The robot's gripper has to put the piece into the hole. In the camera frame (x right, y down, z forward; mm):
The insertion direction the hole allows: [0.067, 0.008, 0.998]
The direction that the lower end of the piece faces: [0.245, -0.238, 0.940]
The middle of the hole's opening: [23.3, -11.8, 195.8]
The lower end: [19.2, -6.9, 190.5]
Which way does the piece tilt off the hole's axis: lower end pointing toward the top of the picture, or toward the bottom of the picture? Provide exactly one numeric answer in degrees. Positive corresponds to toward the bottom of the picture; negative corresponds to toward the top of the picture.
-14
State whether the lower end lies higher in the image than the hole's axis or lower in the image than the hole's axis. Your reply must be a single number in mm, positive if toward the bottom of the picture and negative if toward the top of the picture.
+5
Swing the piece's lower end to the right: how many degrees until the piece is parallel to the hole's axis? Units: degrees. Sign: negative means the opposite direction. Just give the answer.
-10
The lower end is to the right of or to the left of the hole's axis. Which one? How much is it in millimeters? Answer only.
4 mm left
